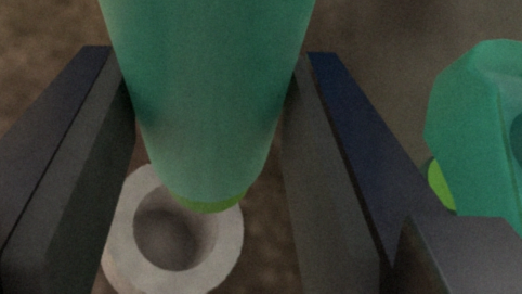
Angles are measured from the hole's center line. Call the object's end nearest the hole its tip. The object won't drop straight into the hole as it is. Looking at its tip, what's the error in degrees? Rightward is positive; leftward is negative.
+12°
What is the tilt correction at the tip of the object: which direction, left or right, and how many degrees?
Left, 12°
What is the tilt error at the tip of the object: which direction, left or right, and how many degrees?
Right, 12°
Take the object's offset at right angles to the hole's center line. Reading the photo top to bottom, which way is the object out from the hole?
Toward the top
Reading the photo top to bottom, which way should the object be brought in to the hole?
Toward the bottom
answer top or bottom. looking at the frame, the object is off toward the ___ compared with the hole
top
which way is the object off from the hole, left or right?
right
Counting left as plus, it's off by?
-2 mm
